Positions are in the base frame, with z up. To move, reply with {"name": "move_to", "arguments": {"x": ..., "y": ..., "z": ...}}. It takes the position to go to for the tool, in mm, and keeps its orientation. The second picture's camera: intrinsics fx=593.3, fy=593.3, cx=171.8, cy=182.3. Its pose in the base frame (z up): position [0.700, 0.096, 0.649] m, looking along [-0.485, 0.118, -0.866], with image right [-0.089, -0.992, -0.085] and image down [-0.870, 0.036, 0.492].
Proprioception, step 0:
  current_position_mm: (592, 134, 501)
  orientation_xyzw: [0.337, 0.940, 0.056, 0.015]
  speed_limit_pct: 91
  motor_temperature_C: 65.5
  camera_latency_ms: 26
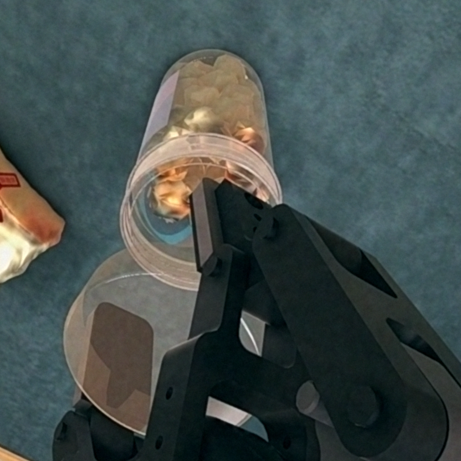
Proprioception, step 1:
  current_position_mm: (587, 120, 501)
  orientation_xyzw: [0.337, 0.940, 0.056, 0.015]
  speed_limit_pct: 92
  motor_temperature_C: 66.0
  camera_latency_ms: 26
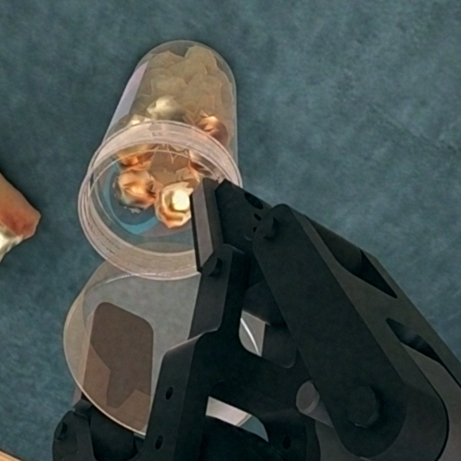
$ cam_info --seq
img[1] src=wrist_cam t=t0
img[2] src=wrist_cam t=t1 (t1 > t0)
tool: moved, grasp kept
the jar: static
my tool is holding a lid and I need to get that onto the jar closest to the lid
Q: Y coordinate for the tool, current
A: 120
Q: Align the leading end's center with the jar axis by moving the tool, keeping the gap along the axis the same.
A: {"name": "move_to", "arguments": {"x": 599, "y": 127, "z": 501}}
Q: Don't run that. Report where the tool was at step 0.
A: (592, 134, 501)
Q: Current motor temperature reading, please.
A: 66.0 C
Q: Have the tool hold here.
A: {"name": "move_to", "arguments": {"x": 587, "y": 120, "z": 501}}
